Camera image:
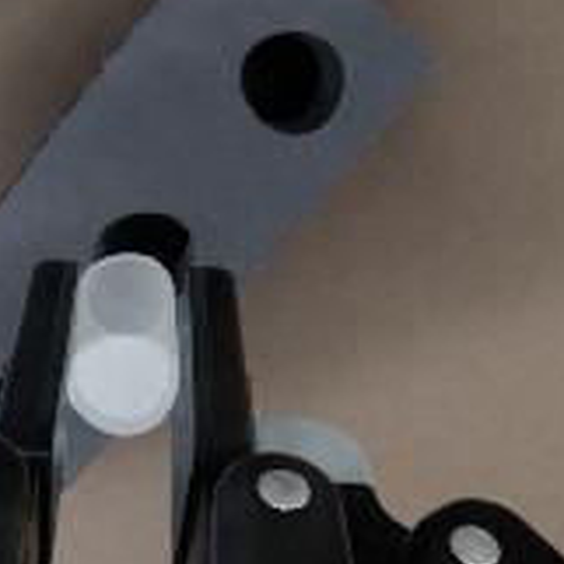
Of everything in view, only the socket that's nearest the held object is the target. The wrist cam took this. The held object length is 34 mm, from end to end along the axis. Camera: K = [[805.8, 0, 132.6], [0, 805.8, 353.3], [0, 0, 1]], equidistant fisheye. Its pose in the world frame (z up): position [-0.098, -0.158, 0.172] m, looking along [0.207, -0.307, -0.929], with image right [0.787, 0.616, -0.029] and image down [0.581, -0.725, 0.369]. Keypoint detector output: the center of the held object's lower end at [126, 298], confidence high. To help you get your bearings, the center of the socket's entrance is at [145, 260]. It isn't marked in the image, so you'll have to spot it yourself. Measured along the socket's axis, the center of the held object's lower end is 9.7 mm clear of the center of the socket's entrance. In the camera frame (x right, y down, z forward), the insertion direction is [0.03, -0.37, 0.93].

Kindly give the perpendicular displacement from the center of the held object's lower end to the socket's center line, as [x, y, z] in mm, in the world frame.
[-0.1, 4.8, 0.0]
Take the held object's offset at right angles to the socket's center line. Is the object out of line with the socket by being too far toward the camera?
No
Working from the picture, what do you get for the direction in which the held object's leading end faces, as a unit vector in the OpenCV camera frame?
[0.01, -0.38, 0.93]
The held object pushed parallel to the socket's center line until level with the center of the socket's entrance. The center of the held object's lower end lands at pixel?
[128, 281]
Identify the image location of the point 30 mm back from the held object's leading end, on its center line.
[122, 370]
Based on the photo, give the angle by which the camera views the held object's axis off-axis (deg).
18.2°
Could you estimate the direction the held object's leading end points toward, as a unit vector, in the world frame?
[-0.02, -0.01, -1.00]
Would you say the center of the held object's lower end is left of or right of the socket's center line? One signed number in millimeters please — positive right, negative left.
-2.6
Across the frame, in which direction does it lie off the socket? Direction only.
left
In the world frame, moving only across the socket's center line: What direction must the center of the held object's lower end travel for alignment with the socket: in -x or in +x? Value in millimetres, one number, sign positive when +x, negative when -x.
-0.1
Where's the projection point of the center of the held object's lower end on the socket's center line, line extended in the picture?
[144, 276]
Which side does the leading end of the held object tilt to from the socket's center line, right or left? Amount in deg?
Left, 1.2°
